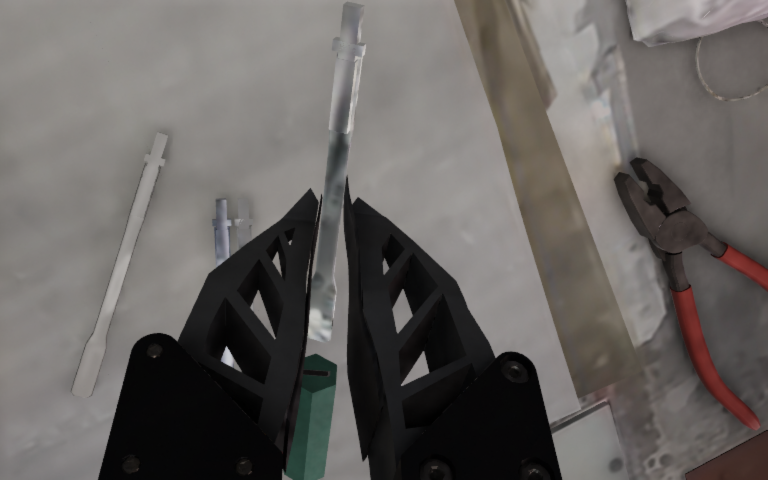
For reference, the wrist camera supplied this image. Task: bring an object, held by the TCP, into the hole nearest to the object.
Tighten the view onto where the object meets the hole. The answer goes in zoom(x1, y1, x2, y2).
zoom(240, 190, 450, 400)
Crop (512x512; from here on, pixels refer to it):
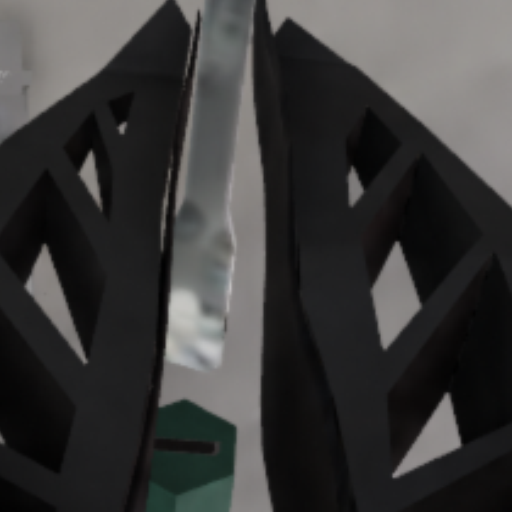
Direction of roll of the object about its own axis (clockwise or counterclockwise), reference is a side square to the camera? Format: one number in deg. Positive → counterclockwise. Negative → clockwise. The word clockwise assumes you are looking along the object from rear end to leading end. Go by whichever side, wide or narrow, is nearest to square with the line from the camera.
-16
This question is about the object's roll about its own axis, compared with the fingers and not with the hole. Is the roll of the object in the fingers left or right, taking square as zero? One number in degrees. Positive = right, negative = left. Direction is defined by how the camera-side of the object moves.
-20
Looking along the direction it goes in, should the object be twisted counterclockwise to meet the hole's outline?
Yes.
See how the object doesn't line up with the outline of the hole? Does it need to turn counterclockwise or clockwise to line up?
counterclockwise
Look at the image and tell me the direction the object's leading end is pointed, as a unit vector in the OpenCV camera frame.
[-0.14, 0.82, 0.56]
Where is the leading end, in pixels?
[187, 365]
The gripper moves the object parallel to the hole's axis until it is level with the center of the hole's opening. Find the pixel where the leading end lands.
[177, 470]
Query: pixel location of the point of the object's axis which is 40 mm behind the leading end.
[220, 81]
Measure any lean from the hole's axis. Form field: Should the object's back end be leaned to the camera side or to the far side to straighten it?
The back end should be leaned 4° to the camera side.
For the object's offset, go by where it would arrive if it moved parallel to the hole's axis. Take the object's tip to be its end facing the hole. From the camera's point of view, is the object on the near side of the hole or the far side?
The near side.
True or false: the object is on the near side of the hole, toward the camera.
True
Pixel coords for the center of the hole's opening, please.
[181, 445]
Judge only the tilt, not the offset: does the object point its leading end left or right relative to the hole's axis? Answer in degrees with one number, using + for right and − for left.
-1
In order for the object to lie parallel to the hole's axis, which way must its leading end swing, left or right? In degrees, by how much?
right, 1°
